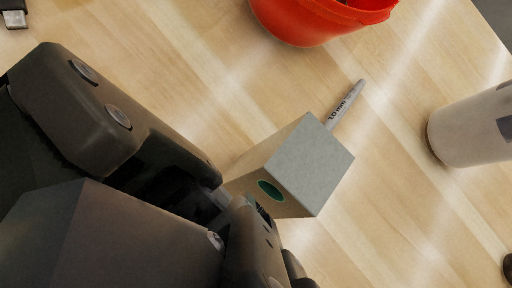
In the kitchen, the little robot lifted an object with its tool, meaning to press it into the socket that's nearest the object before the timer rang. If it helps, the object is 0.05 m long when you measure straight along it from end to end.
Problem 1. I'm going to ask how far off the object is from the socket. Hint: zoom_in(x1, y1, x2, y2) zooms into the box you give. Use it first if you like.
zoom_in(220, 150, 320, 250)
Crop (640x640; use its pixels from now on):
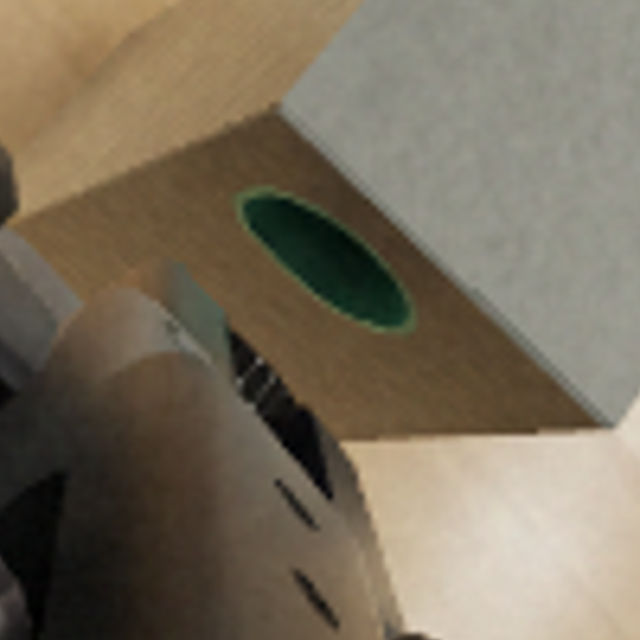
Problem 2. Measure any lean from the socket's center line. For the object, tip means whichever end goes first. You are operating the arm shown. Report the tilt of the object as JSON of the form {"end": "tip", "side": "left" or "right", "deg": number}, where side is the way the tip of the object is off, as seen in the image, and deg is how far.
{"end": "tip", "side": "right", "deg": 7.2}
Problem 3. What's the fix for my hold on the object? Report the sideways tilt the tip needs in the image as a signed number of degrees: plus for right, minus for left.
-7.2°
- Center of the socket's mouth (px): (323, 259)
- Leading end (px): (244, 367)
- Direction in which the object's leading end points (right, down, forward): [0.70, -0.61, 0.38]
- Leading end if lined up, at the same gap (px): (241, 364)
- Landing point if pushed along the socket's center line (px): (326, 262)
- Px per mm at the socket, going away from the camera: 4.5
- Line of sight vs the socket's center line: 69.7 degrees
